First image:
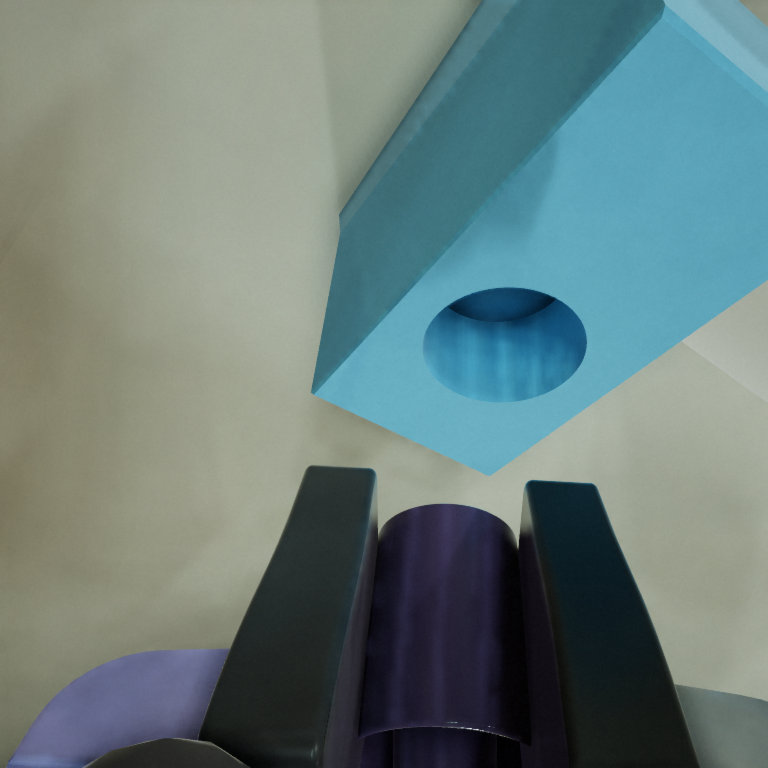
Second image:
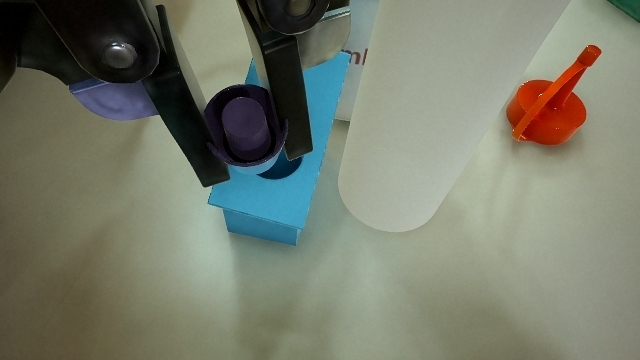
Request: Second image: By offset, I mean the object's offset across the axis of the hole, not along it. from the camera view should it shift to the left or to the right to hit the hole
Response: to the right
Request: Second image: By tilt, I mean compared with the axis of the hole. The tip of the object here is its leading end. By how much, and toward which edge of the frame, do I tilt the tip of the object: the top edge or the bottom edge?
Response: 2° toward the top edge
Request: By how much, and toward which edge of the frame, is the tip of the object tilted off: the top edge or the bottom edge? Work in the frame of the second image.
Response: 2° toward the bottom edge
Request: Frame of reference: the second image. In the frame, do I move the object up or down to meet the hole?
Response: up
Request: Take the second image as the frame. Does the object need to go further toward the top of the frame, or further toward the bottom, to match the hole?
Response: Further toward the top
